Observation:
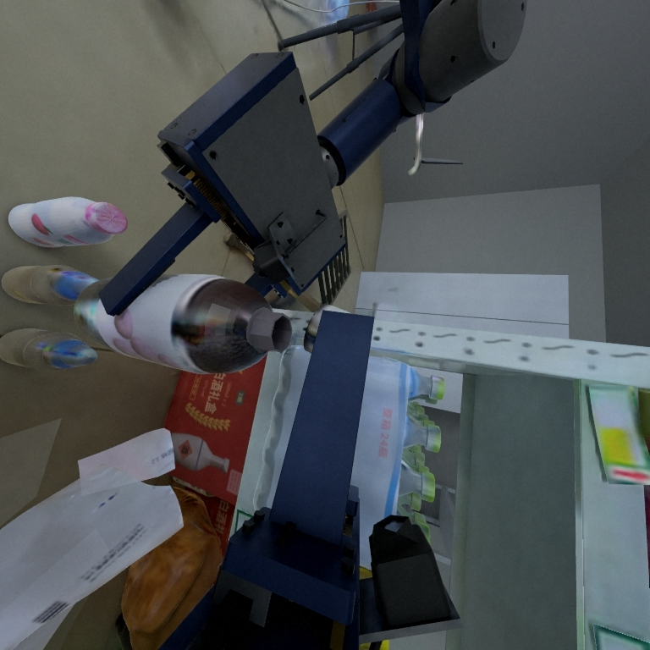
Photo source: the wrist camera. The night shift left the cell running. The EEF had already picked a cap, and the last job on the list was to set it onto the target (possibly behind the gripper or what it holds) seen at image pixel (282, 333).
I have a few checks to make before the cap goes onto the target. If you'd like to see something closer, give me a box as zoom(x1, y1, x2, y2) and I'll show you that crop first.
zoom(250, 270, 350, 370)
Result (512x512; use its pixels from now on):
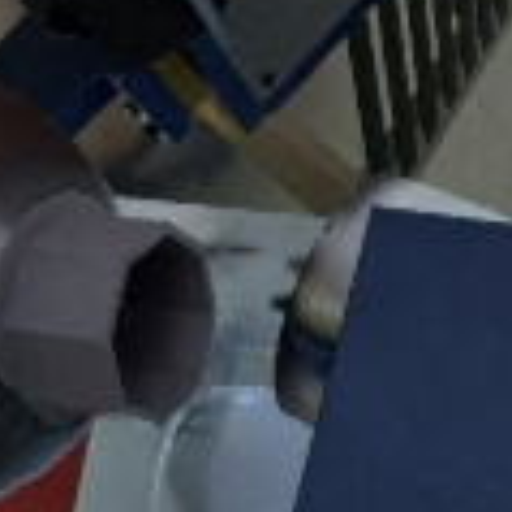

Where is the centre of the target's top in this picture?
(166, 325)

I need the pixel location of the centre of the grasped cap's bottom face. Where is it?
(346, 296)

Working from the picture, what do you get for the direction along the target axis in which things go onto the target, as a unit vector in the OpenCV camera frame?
[-0.93, -0.10, 0.35]

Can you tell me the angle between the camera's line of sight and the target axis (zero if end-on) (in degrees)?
59°

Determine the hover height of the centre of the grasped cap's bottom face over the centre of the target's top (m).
0.0241 m

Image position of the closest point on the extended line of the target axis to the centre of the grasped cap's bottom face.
(338, 348)

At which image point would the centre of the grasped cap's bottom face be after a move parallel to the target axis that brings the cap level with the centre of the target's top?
(174, 276)

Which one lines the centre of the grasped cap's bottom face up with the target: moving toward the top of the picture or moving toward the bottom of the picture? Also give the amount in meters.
Down, 0.0063 m

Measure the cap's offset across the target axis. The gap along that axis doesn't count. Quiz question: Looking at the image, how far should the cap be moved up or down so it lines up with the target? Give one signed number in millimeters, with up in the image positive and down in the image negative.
-6.3 mm

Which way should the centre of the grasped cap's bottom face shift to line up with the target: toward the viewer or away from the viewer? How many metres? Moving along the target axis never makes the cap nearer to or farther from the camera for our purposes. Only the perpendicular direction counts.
Toward, 0.0005 m

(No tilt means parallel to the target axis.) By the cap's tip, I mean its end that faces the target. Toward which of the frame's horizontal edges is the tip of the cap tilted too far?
Toward the top edge

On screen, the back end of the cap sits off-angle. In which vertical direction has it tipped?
Down

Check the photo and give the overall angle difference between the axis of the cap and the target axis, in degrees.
16°
